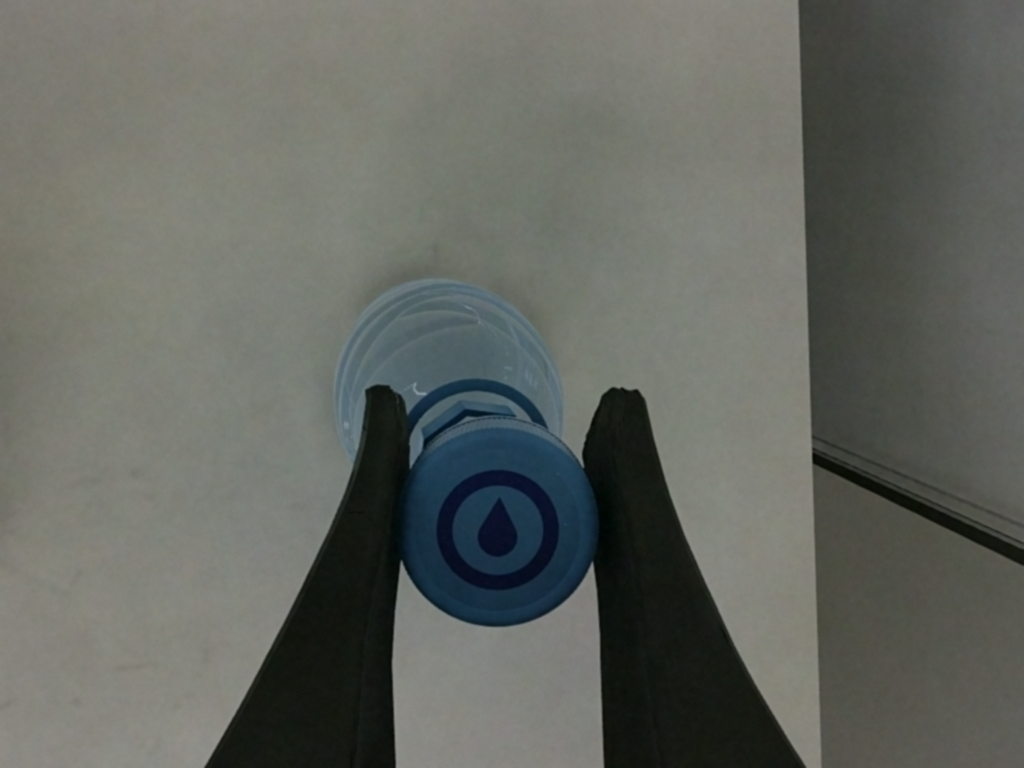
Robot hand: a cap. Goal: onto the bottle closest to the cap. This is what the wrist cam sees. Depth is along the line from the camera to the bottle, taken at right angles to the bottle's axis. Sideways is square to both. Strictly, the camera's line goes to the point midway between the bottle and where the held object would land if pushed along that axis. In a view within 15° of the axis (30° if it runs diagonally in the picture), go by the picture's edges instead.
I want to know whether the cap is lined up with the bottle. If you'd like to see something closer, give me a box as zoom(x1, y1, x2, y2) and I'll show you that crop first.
zoom(360, 360, 690, 690)
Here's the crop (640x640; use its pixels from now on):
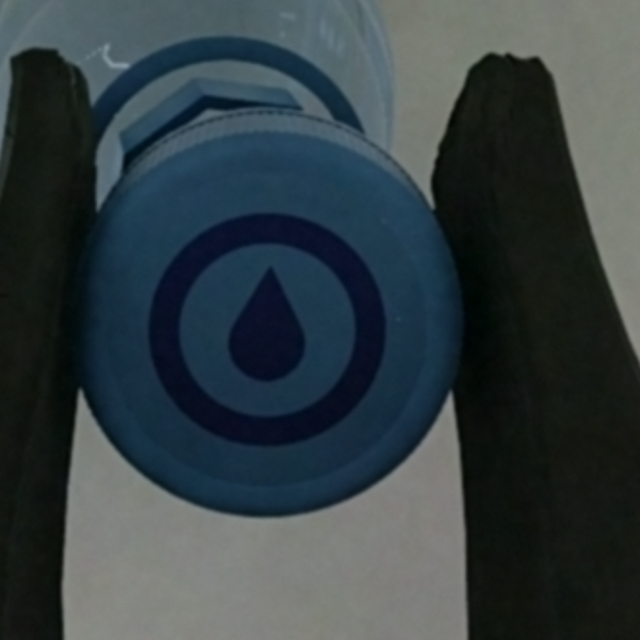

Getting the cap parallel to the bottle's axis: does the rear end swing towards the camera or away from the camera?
Away

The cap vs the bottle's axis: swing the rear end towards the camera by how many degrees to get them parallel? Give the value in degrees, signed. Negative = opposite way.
-7

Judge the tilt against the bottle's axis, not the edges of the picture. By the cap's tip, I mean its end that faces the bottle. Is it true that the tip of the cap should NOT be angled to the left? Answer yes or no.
no

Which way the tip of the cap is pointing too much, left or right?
It points too much to the right.

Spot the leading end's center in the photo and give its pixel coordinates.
(265, 290)

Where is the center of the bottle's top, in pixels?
(234, 216)

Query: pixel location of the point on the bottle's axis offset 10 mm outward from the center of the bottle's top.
(247, 244)

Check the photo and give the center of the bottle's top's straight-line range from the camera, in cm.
15.6 cm

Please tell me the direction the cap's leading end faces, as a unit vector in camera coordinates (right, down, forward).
[-0.03, -0.08, 1.00]

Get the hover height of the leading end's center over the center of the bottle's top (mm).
22.7 mm

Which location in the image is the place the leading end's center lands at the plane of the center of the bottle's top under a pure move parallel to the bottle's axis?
(233, 219)
